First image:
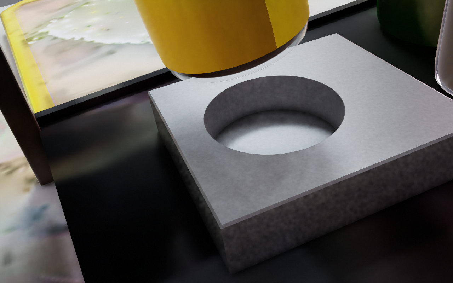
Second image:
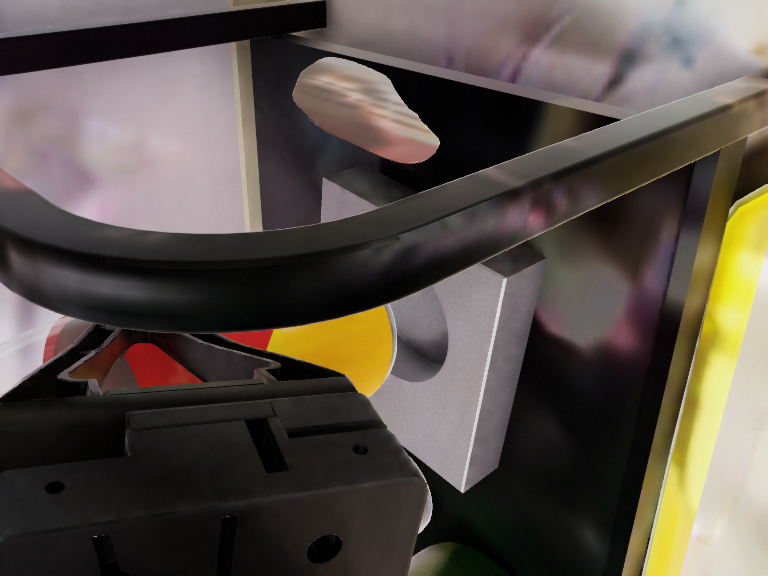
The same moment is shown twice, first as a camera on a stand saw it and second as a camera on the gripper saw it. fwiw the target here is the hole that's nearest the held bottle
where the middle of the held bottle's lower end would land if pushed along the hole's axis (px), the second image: (402, 297)
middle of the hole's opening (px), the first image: (272, 110)
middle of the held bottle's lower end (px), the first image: (237, 45)
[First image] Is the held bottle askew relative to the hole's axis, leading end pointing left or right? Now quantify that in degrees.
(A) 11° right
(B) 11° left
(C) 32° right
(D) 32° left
A
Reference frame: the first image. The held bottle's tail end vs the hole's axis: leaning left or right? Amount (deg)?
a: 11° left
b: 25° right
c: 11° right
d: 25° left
a
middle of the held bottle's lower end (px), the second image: (344, 325)
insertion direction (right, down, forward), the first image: [0.13, 0.79, 0.60]
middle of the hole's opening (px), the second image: (394, 316)
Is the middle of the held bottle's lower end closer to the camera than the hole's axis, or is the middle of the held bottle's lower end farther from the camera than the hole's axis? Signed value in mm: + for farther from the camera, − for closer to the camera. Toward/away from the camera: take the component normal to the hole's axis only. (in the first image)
-1.2
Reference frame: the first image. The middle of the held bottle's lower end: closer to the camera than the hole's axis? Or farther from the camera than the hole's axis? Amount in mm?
closer, 1.2 mm
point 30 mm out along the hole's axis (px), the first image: (267, 39)
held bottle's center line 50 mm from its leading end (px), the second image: (232, 364)
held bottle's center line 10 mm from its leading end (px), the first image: (229, 19)
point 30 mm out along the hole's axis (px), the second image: (336, 345)
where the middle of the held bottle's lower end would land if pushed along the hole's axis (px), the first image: (246, 114)
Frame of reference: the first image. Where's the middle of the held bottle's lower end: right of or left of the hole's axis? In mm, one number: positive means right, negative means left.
-10.5
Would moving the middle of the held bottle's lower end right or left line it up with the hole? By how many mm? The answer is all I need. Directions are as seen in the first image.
right, 10.5 mm
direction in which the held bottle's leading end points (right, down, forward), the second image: [0.64, -0.20, 0.74]
